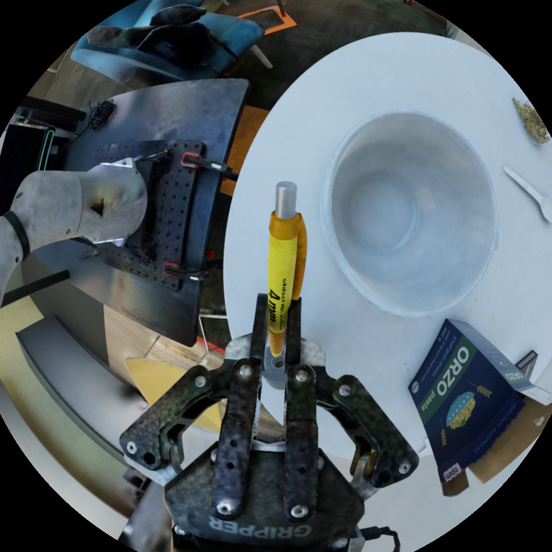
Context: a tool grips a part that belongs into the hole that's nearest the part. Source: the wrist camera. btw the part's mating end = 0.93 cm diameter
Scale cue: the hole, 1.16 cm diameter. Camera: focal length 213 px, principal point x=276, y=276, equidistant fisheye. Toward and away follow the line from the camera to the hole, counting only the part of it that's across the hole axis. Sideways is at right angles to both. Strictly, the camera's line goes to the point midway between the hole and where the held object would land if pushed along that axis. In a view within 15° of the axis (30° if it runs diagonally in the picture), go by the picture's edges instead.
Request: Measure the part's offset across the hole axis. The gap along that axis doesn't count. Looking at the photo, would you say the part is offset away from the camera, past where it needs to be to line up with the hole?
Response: Yes
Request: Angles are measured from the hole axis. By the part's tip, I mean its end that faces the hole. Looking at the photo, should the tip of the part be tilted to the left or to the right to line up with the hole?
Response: To the right.
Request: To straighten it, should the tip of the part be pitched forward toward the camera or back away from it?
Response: The tip should be pitched forward toward the camera.
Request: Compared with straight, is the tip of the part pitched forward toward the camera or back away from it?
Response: The tip is pitched back away from the camera.
